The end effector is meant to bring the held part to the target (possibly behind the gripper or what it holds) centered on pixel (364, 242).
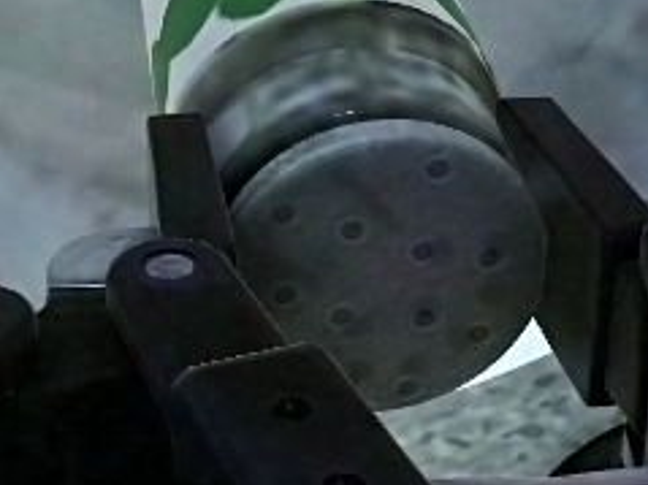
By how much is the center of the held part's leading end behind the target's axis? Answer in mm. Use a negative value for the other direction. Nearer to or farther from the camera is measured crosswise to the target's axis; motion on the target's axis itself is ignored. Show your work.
Leading end at (374, 258), target at (364, 242)
Gap along the axis ≈ 5.1 mm
Pushed straight on, it lands at (364, 229)
Its miss has a component of 12.1 px toward the viewer
Scale that way ≈ 6.09 px/mm
Offset = 12.1 / 6.09 = 2.0 mm
=> -2.0
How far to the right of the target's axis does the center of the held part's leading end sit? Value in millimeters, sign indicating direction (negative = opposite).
+0.5
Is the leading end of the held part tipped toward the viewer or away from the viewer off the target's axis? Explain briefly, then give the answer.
Leading end at (374, 258)
10 mm back along its center line: (393, 313)
If it were straight, that would be at (393, 320)
The difference has a component of 6.8 px toward the viewer
At about 6.34 px/mm, that's 6.8 / 6.34 = 1.1 mm
Its back end leans asin(1.1 / 10) = 6° that way, so its leading end points away from the viewer
=> away
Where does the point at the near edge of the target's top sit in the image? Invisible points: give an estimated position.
(324, 115)
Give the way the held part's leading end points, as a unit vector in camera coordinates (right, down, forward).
[-0.08, -0.44, 0.89]
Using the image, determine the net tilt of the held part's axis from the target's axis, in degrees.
6°
